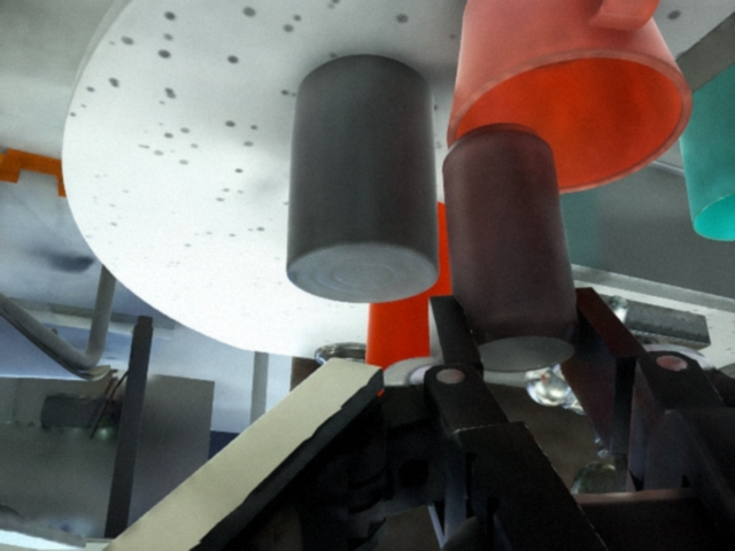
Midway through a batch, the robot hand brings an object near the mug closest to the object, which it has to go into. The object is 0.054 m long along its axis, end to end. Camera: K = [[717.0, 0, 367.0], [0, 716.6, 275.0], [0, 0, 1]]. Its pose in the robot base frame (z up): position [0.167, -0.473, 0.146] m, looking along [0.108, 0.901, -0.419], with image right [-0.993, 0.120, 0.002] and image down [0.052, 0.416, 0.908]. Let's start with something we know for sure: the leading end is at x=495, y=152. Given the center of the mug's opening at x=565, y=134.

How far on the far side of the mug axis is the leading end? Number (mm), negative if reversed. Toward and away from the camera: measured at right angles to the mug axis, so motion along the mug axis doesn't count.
0.1
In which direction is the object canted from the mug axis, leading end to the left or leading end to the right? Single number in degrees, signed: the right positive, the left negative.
-1
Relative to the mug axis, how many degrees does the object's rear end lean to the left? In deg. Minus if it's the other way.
-1
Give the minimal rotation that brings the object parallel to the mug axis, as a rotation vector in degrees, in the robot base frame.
[-2, 1, 0]
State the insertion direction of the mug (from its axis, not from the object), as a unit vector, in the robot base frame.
[0.00, 0.00, -1.00]
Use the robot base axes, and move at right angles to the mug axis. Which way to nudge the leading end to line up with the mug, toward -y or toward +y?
-y
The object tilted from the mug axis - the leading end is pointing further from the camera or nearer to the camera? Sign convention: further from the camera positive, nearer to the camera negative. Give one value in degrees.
1
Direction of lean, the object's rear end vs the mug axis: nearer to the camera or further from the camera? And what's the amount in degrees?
Nearer, 1 deg
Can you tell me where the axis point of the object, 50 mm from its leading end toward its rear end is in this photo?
x=517, y=337
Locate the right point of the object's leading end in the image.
x=546, y=143
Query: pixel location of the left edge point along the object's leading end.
x=447, y=160
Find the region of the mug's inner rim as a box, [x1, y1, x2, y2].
[456, 58, 681, 191]
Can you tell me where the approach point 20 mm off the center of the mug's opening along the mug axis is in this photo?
x=575, y=204
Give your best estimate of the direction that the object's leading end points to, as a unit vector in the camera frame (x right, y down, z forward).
[-0.02, -0.90, 0.44]
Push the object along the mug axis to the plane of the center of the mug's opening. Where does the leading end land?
x=495, y=145
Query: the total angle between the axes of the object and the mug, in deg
2 deg
